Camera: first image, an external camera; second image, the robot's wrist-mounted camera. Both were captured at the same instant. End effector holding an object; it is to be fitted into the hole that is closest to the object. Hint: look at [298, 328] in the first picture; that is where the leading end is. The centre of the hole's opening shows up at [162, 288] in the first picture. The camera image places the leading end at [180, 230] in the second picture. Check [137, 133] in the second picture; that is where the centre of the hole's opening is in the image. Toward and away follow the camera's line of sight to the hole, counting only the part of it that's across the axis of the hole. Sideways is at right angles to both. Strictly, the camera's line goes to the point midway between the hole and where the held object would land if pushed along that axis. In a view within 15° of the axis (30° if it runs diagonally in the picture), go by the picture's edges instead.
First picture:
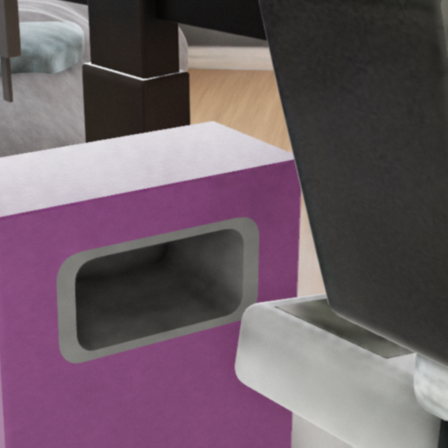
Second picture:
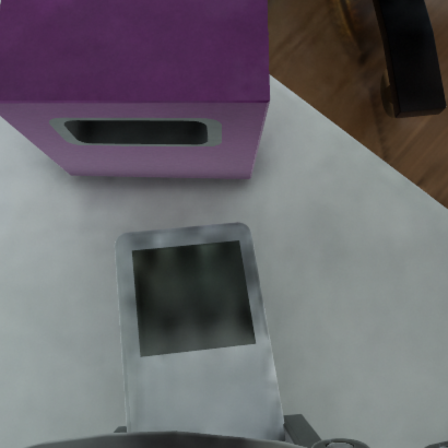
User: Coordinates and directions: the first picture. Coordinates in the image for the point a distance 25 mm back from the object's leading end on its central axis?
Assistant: [392, 373]

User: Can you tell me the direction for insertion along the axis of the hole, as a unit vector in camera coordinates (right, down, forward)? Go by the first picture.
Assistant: [-0.41, -0.25, 0.88]

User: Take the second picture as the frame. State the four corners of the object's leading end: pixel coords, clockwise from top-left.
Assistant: [116, 231], [248, 219], [237, 229], [117, 240]

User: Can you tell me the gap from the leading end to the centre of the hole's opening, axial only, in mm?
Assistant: 32.2 mm

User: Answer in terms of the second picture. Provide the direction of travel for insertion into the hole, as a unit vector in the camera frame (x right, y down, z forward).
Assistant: [0.05, -0.94, 0.33]

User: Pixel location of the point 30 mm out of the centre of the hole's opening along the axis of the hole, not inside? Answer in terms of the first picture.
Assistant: [233, 340]

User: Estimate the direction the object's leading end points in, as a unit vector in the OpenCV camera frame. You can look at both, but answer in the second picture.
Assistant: [-0.10, -0.93, 0.36]

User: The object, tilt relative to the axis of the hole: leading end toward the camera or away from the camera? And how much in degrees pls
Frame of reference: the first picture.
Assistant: toward, 6 deg

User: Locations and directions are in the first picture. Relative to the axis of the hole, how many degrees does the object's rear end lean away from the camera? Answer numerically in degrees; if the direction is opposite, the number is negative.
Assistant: 6

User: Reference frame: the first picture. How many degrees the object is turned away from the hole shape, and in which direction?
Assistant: 10° clockwise

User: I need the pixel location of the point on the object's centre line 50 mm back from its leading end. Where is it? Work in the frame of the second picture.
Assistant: [201, 411]

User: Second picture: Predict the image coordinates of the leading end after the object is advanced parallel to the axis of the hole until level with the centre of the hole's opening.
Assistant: [184, 133]

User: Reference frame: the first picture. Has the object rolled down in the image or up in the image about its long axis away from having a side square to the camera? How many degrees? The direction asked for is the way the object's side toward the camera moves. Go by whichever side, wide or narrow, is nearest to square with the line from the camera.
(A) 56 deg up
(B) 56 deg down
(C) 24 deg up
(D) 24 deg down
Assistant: D

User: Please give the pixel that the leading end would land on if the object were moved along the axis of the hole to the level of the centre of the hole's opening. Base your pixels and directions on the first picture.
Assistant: [217, 275]

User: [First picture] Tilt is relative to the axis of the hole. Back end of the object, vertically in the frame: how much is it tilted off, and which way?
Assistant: 7°, up

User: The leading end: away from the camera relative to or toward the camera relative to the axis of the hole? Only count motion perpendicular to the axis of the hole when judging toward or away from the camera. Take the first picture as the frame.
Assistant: away

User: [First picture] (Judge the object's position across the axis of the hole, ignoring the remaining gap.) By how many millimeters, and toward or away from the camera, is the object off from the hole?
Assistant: 12.0 mm away from the camera.

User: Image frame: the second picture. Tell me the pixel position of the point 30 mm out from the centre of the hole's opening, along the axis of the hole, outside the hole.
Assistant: [131, 221]

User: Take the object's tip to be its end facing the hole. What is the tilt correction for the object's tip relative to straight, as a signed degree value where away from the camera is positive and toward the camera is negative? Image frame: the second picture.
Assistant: -2°

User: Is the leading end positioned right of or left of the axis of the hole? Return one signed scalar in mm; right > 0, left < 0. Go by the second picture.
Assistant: 15.7

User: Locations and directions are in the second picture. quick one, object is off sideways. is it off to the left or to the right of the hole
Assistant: to the right

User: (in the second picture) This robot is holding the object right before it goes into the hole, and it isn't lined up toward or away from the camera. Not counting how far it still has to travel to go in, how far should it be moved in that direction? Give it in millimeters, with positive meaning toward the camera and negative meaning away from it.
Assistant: -2.0 mm

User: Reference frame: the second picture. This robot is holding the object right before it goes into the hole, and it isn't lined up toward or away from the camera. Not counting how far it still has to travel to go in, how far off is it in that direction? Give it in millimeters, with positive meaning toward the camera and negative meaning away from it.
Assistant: +2.0 mm
